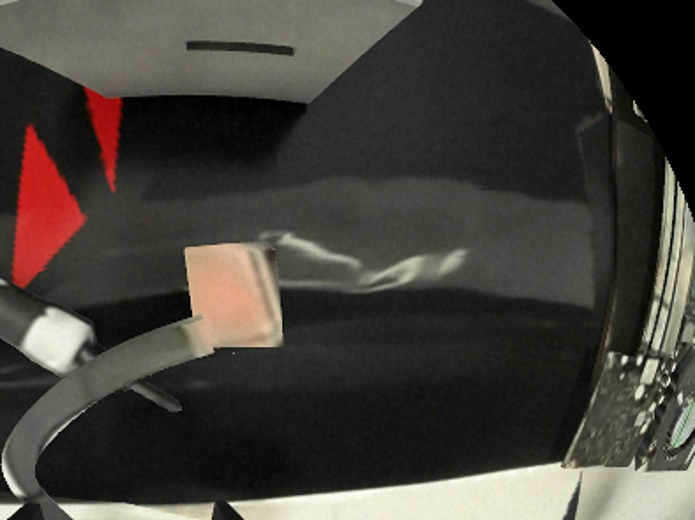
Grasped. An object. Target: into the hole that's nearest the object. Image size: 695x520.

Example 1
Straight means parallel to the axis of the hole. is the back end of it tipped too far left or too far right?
left

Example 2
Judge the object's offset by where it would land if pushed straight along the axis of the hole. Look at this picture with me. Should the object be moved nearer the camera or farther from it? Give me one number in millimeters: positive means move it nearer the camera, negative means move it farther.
-4 mm

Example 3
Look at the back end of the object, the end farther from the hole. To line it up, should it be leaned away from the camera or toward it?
Toward it
